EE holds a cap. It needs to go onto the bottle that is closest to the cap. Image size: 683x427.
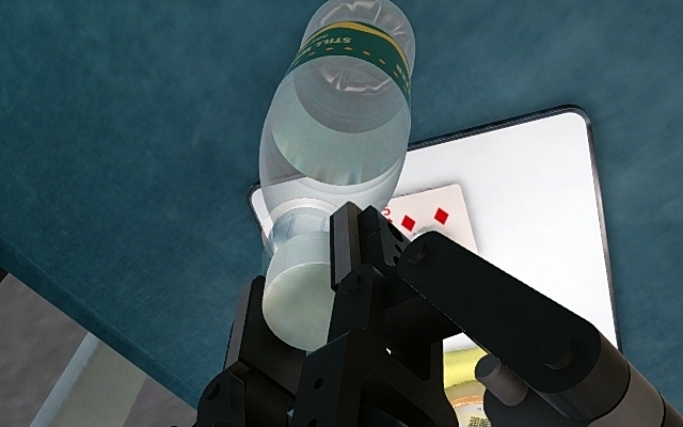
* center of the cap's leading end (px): [320, 274]
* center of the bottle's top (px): [301, 271]
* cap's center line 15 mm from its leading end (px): [319, 306]
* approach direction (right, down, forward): [0.10, -0.53, 0.84]
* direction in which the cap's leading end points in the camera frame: [-0.01, -0.51, 0.86]
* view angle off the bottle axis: 38 degrees
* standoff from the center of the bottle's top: 4.3 mm
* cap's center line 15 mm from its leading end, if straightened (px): [313, 307]
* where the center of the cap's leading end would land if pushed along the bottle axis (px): [322, 265]

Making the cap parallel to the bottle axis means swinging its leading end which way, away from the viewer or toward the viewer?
toward

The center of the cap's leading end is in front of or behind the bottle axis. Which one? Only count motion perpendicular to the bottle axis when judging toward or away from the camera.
in front

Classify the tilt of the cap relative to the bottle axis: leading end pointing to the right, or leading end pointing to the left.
left
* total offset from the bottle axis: 7.1 mm
